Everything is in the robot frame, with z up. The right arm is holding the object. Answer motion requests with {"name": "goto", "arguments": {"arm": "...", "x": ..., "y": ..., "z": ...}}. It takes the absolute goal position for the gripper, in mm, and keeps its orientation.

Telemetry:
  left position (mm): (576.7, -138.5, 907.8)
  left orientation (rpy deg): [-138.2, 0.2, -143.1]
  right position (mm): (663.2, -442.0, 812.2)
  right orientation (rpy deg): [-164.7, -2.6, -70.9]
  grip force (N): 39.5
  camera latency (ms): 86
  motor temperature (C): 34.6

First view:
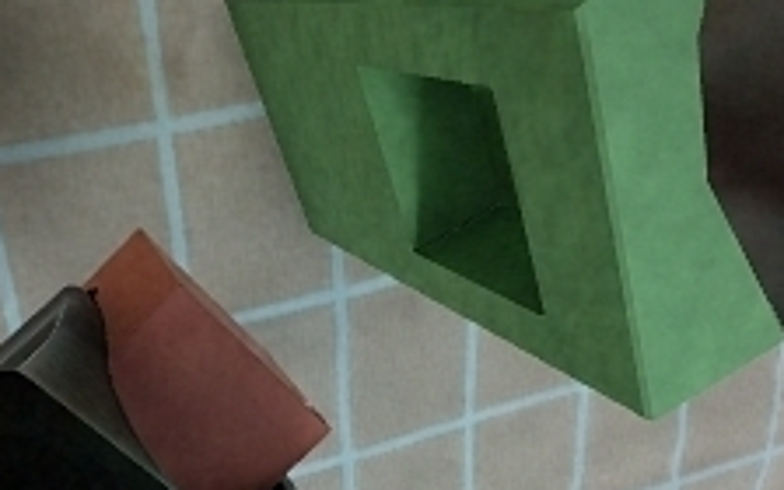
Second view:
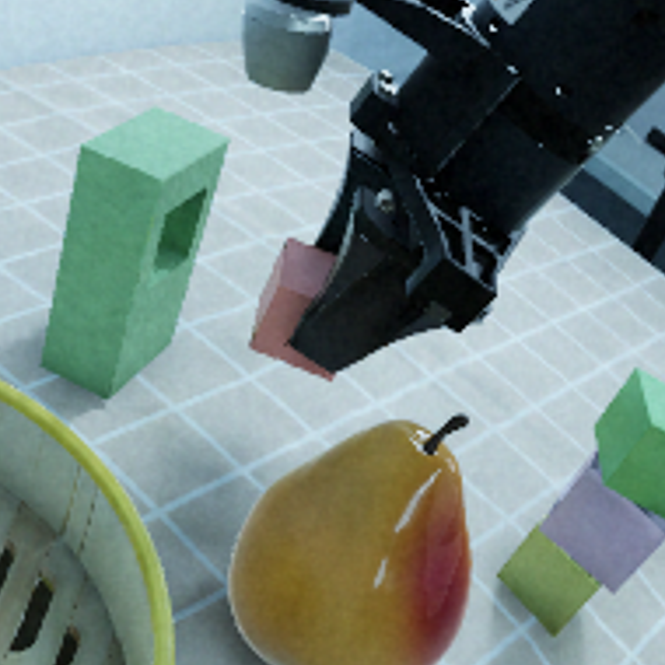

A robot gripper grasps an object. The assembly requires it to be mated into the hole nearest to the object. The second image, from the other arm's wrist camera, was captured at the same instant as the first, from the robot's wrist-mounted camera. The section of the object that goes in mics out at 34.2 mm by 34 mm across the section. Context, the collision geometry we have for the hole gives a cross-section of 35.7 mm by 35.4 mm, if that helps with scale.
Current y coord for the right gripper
-442.0

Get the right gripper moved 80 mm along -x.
{"name": "goto", "arguments": {"arm": "right", "x": 583.2, "y": -442.0, "z": 812.2}}
